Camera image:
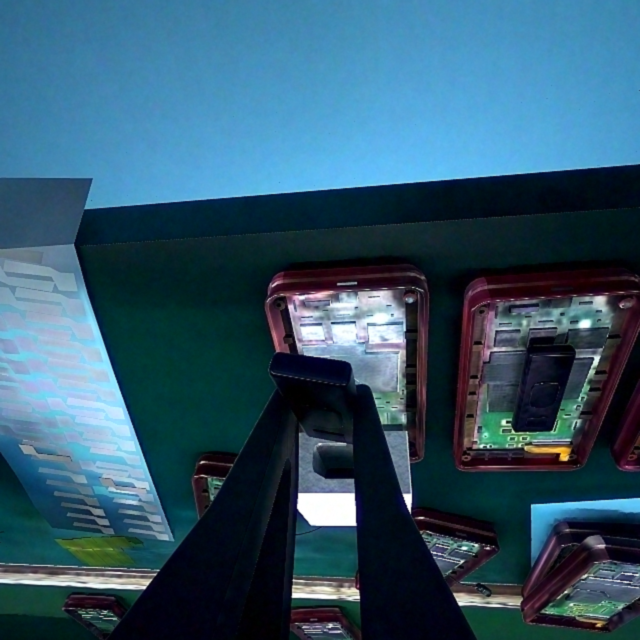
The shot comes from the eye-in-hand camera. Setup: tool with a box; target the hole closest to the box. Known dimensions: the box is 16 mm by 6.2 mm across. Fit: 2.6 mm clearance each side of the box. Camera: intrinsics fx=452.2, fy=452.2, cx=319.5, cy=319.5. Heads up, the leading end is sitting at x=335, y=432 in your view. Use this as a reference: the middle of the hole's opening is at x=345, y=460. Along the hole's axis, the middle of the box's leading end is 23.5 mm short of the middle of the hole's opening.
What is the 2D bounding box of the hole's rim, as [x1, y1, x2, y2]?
[312, 442, 379, 478]
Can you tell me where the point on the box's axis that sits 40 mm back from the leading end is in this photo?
x=313, y=378
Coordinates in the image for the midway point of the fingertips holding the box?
x=325, y=398
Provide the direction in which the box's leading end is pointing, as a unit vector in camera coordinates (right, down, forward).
[0.14, 0.48, 0.86]
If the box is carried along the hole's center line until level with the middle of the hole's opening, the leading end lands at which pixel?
x=344, y=459
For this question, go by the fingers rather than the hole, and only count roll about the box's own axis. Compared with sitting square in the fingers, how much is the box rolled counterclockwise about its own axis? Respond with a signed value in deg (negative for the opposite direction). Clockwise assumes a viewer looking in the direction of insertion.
-11
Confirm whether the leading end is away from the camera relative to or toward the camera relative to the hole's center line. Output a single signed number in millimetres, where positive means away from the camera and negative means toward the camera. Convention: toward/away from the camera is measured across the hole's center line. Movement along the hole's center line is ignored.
0
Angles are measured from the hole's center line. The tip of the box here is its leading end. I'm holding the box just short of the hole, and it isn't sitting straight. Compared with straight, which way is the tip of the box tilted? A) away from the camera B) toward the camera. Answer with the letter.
A
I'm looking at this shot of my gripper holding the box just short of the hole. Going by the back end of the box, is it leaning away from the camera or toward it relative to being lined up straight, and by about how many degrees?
Toward the camera, 5°
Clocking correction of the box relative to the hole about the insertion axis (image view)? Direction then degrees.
CCW 11 deg
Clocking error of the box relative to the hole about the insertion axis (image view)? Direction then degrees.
CW 11 deg
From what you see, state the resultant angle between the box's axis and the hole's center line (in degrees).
6°
